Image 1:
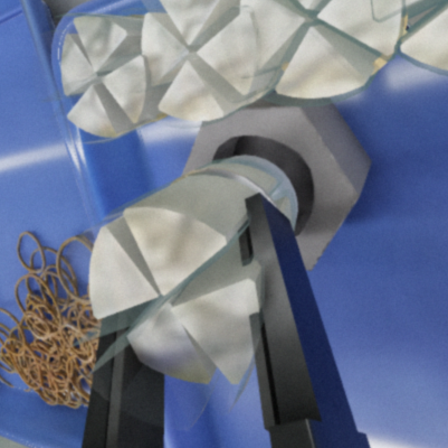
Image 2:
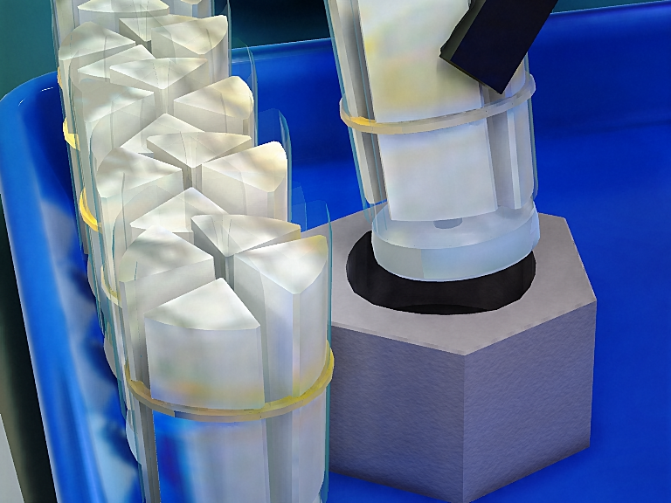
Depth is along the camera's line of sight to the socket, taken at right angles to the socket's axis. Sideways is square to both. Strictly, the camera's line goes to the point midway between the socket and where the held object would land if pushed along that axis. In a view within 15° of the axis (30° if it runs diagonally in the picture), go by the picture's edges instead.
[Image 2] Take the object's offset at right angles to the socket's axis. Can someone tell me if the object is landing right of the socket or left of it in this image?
It's landing right of it.

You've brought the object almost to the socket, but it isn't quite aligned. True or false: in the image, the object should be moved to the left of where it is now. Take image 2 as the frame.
True

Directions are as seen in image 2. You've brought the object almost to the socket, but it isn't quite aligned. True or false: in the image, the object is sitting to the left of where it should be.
False

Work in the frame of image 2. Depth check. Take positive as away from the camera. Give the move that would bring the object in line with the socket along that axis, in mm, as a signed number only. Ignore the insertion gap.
+1.6

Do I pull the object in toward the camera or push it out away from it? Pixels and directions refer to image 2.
Push it out away from the camera, 1.6 mm.

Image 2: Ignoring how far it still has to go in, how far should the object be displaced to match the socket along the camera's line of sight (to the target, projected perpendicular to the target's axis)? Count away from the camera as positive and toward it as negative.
+1.6 mm

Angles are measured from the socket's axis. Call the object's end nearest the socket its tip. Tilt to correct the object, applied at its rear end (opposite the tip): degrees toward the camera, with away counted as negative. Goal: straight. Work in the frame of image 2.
7°

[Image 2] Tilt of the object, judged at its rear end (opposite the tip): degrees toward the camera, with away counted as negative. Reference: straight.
-7°

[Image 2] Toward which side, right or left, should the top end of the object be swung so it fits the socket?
right
